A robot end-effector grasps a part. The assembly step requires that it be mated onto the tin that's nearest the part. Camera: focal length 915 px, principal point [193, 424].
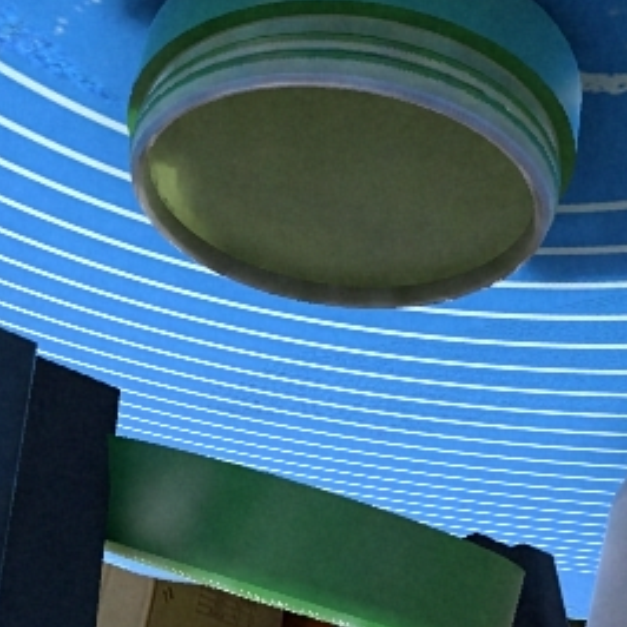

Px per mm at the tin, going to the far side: 5.3
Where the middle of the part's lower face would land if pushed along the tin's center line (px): [320, 243]
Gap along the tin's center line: 28 mm
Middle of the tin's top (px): [330, 218]
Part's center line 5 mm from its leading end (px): [258, 554]
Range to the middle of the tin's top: 9.4 cm
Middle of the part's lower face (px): [273, 503]
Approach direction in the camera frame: [0.20, -0.94, 0.29]
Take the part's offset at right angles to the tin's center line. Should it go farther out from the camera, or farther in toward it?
Farther in toward the camera, 5 mm.
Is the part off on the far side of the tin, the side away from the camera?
Yes
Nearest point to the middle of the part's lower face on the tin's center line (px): [281, 491]
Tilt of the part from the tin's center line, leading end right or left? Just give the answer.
Right
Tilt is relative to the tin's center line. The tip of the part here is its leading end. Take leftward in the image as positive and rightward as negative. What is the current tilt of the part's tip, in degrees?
-6°
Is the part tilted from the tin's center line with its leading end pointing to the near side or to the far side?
Near side
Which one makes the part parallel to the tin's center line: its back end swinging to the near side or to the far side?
Near side
